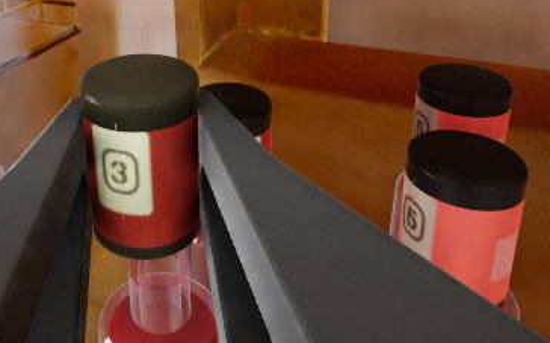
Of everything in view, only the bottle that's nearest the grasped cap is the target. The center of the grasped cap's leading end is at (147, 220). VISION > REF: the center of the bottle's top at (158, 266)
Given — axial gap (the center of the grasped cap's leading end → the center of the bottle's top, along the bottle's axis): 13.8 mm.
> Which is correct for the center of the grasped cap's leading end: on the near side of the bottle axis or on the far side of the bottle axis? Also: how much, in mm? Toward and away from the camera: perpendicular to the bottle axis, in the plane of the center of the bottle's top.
Near side, 3 mm
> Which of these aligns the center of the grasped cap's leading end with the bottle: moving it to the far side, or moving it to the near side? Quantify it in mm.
Far side, 3 mm
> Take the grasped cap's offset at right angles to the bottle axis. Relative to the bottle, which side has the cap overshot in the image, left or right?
Left
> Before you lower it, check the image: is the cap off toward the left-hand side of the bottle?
Yes
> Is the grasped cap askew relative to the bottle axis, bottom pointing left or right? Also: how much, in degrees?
0 deg
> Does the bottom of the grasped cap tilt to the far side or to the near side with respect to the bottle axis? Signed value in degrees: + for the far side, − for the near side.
0
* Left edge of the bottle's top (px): (127, 268)
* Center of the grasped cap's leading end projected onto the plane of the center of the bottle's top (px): (150, 276)
